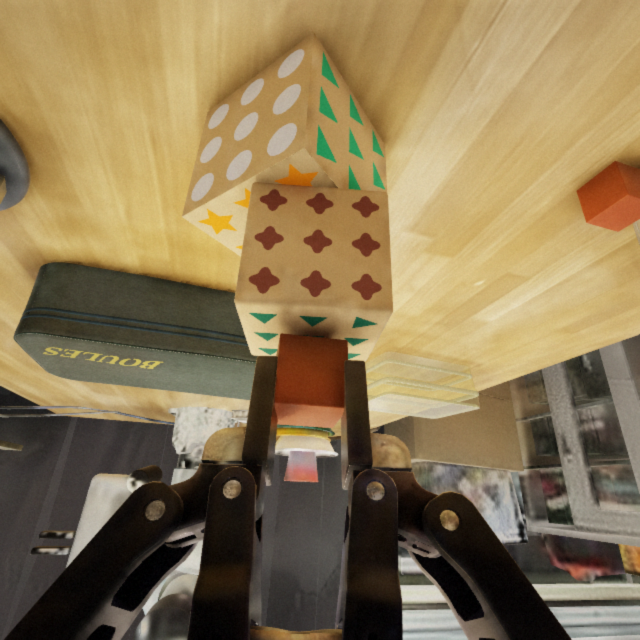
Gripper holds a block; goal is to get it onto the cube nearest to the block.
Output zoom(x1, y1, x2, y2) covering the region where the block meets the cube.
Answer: zoom(190, 260, 470, 540)
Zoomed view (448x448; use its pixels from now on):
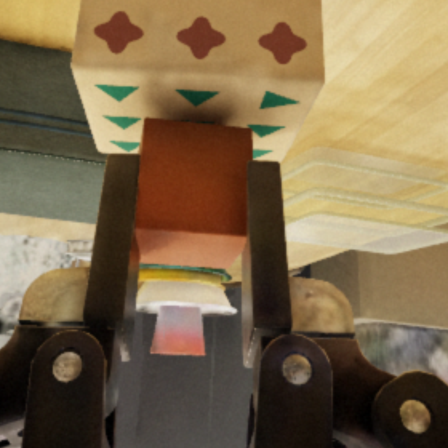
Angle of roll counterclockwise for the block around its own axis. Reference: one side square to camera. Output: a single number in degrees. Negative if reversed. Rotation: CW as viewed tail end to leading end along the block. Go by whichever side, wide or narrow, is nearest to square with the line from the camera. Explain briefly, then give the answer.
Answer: Across its leading end, its midline runs from (139, 141) to (240, 151)
Square to the camera, that would run from (139, 144) to (241, 148)
So it's rolled about 8° clockwise
Answer: -8
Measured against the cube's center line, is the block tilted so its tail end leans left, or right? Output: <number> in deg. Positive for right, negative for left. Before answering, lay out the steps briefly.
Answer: Leading end at (190, 146)
20 mm back along its center line: (187, 226)
If it were straight, that would be at (185, 229)
The difference has a component of 1.5 px right
At about 4.42 px/mm, that's 1.5 / 4.42 = 0.3 mm
Its tail end leans asin(0.3 / 20) = 1° that way, so its leading end points left
Answer: 1
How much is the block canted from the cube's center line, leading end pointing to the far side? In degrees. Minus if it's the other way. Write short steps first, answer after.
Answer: If it were straight, the block would be seen about 70° from end-on
It's seen about 64° from end-on
Its tail end leans 70 - 64 = 6° to the near side, so its leading end points to the far side
Answer: 6
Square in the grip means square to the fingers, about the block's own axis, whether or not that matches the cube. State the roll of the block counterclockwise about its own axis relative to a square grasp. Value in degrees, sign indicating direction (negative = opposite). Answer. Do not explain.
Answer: -8
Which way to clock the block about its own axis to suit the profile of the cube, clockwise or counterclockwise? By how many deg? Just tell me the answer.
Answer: counterclockwise, 7°
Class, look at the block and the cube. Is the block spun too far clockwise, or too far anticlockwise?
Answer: clockwise
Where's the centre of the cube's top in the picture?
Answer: (193, 125)
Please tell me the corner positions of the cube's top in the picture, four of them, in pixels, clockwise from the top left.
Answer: (69, 69), (326, 86), (282, 165), (96, 154)
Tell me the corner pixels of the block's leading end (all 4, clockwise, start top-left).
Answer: (144, 116), (252, 127), (229, 171), (135, 163)
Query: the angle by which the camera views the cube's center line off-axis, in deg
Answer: 68°
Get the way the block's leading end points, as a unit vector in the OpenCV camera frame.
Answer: [0.02, -0.86, 0.51]
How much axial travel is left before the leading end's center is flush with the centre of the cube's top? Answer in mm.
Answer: 6.0 mm
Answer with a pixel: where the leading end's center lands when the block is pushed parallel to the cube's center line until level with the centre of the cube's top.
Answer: (192, 123)
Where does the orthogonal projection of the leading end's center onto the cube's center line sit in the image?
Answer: (192, 148)
